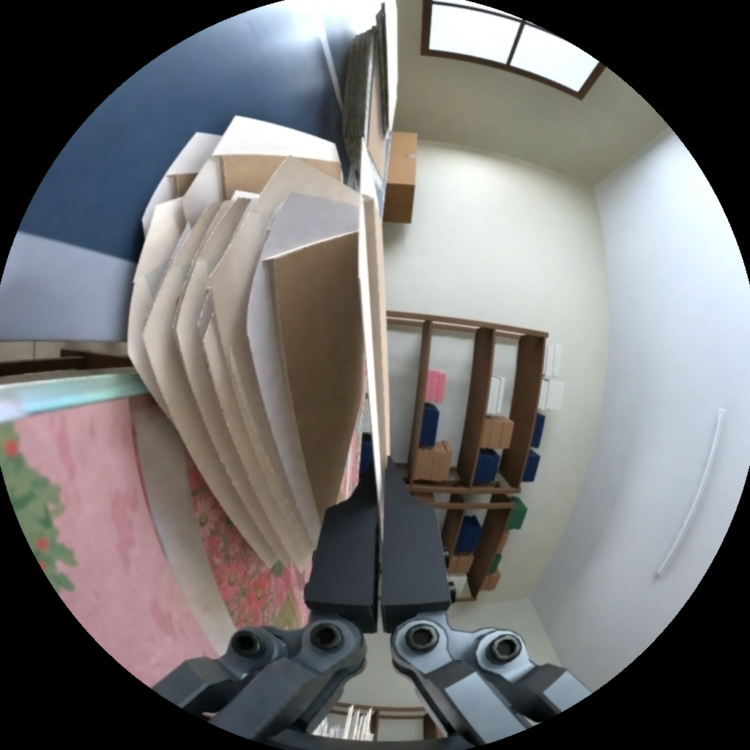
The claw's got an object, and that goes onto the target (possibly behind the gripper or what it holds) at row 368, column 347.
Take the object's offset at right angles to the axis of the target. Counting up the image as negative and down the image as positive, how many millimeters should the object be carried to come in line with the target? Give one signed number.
+2.0 mm
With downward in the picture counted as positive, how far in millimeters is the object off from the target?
-2.0 mm
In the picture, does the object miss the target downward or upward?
It misses upward in the picture.
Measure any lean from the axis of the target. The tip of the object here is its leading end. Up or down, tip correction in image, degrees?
Up 7°
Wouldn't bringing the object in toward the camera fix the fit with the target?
No
